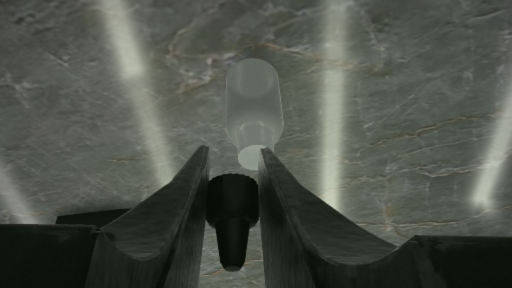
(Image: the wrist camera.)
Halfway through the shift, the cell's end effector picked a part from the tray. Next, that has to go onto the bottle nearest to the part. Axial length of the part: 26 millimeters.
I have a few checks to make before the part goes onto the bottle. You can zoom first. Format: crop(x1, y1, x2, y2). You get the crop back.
crop(160, 98, 350, 288)
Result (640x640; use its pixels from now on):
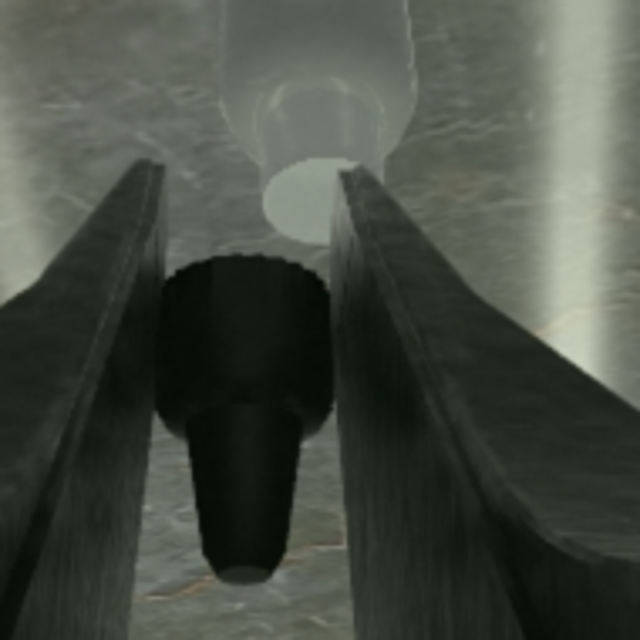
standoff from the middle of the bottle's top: 13 mm
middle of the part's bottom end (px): (244, 296)
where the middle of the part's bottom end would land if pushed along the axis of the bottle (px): (244, 193)
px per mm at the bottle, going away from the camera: 7.4
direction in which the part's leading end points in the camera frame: [-0.03, -0.83, 0.56]
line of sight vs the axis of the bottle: 45 degrees

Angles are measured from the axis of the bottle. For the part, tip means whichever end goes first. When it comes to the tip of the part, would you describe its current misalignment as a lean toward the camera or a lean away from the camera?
Toward

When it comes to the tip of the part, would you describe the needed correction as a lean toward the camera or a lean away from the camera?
Away

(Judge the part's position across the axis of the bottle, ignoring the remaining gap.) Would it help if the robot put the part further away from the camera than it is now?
Yes

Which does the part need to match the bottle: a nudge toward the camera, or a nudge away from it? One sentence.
It needs a nudge away from the camera.
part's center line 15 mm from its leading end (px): (244, 454)
